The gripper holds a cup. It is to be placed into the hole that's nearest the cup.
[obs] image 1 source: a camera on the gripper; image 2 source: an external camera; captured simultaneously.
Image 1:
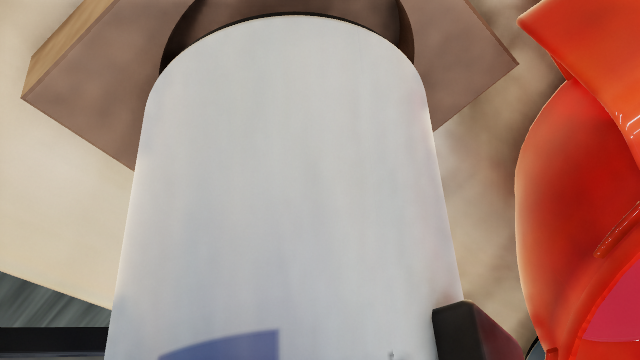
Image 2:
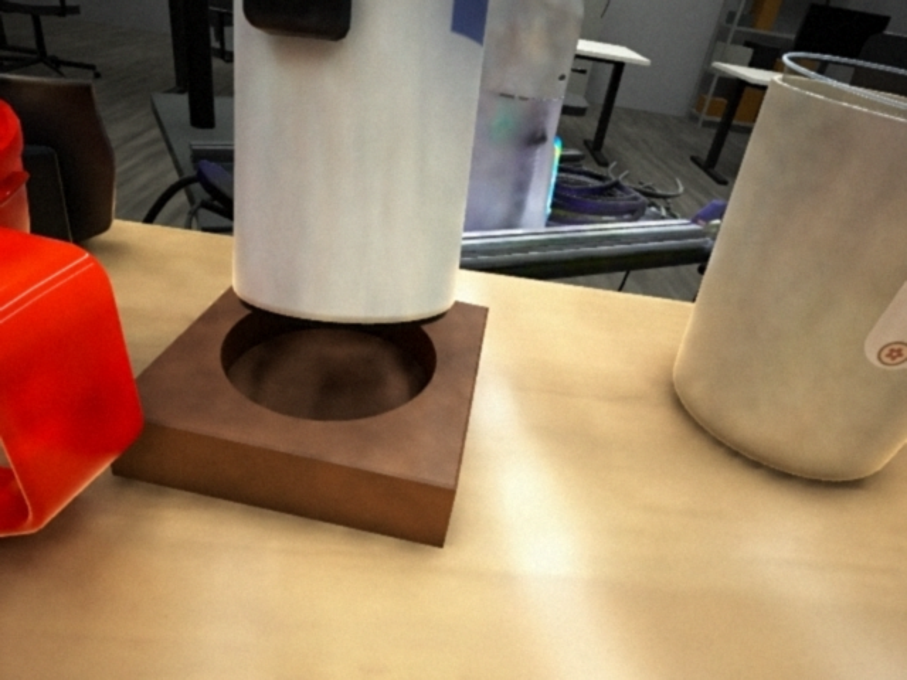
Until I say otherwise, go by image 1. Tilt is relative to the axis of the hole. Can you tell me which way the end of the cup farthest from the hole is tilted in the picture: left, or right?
Left
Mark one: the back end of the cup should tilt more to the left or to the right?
right
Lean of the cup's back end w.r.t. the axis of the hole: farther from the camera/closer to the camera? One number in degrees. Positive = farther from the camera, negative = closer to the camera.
12.1
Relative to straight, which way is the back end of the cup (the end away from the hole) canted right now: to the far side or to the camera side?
Far side
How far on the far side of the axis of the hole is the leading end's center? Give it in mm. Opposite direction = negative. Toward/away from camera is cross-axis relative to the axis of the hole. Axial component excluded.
-1.1
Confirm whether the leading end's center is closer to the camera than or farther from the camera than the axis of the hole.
closer
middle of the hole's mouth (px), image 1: (289, 80)
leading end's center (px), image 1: (285, 114)
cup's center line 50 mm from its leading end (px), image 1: (289, 295)
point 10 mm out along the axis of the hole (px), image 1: (295, 99)
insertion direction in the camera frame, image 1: [-0.19, -0.61, 0.77]
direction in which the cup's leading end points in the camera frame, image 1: [-0.05, -0.79, 0.61]
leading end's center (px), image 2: (347, 300)
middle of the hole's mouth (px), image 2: (333, 348)
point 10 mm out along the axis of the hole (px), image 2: (335, 321)
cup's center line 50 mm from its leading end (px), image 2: (356, 129)
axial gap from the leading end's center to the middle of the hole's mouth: 17.0 mm
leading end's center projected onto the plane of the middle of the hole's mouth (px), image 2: (343, 346)
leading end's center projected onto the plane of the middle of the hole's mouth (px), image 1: (276, 80)
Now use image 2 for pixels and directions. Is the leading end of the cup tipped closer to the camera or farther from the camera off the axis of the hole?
closer
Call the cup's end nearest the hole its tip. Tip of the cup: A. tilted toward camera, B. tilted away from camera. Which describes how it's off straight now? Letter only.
A
